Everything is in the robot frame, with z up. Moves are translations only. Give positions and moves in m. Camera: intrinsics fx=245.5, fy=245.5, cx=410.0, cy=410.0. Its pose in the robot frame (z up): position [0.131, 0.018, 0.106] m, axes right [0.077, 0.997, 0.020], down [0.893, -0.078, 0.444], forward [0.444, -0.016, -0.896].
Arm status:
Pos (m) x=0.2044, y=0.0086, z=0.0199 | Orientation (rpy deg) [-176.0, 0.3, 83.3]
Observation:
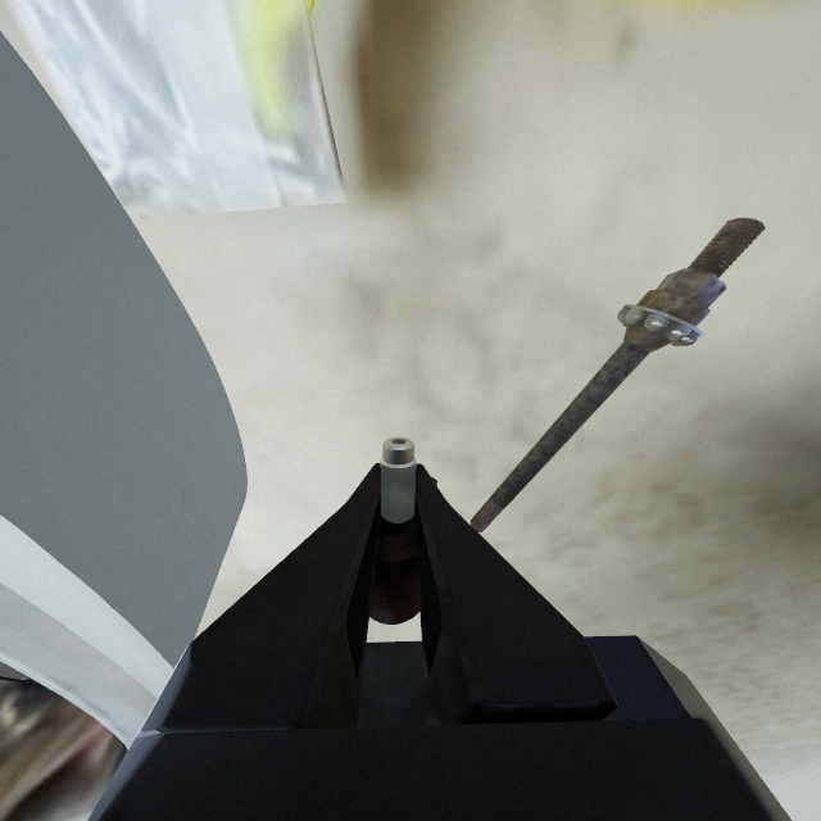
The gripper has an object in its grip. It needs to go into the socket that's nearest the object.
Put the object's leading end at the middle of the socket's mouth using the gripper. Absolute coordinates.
x=0.2066, y=0.0066, z=0.0195
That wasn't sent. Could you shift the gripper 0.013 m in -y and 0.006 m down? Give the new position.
x=0.2044, y=-0.0044, z=0.0139
